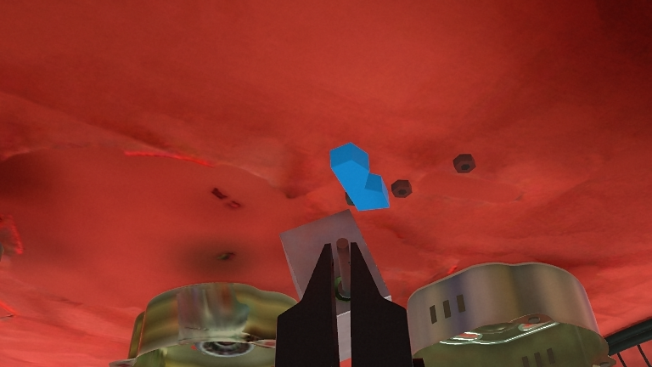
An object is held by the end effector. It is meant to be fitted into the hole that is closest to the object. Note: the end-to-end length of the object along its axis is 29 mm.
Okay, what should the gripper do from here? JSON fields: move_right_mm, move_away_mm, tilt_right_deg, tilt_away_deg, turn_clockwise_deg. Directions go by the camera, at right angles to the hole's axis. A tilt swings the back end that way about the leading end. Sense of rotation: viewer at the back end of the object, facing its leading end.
{"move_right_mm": -0.5, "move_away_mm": 2.4, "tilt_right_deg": -1, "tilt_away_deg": 1, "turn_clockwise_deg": 0}
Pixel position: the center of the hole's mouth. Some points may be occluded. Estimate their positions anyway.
(346, 288)
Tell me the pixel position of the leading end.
(348, 291)
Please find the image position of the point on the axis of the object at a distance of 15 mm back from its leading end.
(345, 267)
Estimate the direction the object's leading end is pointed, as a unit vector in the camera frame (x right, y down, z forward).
[0.08, 0.59, 0.81]
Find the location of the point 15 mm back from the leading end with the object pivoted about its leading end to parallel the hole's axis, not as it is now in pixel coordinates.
(344, 266)
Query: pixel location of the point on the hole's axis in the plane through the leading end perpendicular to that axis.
(345, 284)
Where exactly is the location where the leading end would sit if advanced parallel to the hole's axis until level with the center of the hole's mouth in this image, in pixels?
(348, 294)
